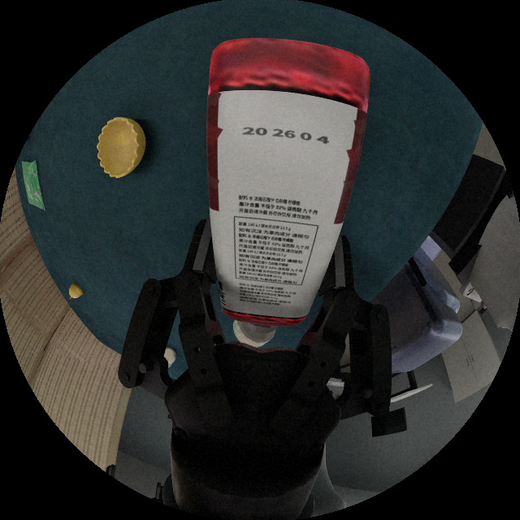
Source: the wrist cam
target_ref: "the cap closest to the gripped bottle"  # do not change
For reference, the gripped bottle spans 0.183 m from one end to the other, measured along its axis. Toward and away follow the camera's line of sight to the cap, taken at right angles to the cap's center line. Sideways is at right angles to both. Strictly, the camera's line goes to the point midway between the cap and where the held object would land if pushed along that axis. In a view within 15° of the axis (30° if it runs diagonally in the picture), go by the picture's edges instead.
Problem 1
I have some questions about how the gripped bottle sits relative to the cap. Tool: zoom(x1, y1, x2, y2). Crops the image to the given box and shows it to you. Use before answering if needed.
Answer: zoom(210, 200, 390, 380)
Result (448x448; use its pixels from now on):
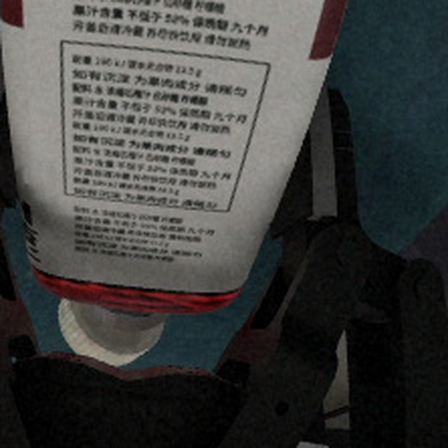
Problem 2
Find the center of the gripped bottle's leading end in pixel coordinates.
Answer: (131, 293)
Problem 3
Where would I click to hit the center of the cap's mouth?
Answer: (119, 306)
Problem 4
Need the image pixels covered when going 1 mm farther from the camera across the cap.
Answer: 2.0
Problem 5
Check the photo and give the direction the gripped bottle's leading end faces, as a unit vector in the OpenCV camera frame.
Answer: [-0.06, 0.78, 0.63]
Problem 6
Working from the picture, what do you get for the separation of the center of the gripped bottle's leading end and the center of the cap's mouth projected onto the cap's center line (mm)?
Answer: 10.5 mm
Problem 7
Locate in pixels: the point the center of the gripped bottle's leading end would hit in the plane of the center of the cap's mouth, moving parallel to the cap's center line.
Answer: (119, 305)
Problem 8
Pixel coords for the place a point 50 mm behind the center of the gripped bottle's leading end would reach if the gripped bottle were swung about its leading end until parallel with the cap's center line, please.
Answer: (207, 214)
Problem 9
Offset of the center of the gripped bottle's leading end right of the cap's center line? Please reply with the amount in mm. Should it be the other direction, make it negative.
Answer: -0.5
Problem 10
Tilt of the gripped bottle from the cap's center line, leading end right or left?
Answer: Right
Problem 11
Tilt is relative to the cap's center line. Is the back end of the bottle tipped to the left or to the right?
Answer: left
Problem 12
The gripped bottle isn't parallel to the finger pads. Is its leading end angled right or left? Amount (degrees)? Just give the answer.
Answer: Right, 0.1 degrees
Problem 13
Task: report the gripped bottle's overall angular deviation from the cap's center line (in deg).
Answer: 22.8 degrees
